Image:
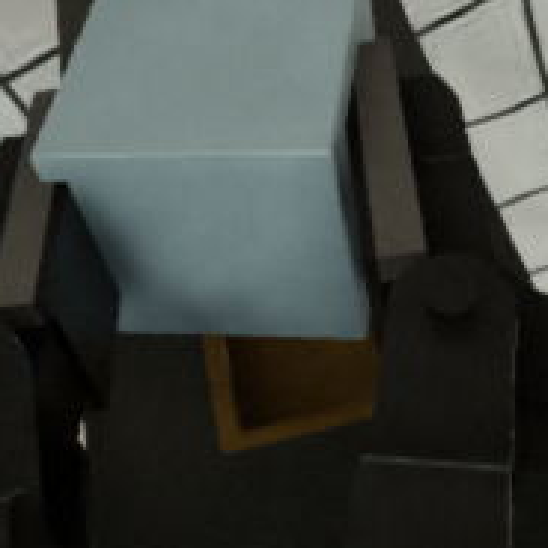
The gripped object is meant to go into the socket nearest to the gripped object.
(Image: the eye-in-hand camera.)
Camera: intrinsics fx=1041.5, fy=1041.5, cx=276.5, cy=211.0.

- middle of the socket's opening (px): [331, 305]
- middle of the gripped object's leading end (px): [259, 234]
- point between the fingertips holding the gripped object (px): [226, 147]
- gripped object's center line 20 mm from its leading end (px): [231, 136]
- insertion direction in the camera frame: [0.14, 0.67, 0.73]
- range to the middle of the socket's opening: 17.1 cm
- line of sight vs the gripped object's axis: 41.6 degrees
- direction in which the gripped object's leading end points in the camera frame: [0.17, 0.65, 0.74]
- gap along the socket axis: 23.5 mm
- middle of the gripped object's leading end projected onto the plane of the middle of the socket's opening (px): [281, 329]
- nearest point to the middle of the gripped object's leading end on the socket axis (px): [315, 208]

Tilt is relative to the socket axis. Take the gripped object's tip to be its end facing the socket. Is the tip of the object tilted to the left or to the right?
The tip is tilted to the right.

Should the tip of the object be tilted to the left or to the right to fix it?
The tip should be tilted to the left.

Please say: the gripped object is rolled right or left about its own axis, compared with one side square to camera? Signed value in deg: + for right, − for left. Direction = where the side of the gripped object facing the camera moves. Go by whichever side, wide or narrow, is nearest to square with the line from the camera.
-21.6

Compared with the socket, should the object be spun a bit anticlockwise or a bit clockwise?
anticlockwise

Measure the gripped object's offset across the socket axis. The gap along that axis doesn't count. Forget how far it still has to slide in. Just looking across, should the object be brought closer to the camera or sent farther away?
farther away

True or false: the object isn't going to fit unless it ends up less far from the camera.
False

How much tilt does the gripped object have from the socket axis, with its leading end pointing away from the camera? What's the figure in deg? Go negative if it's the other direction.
0.9
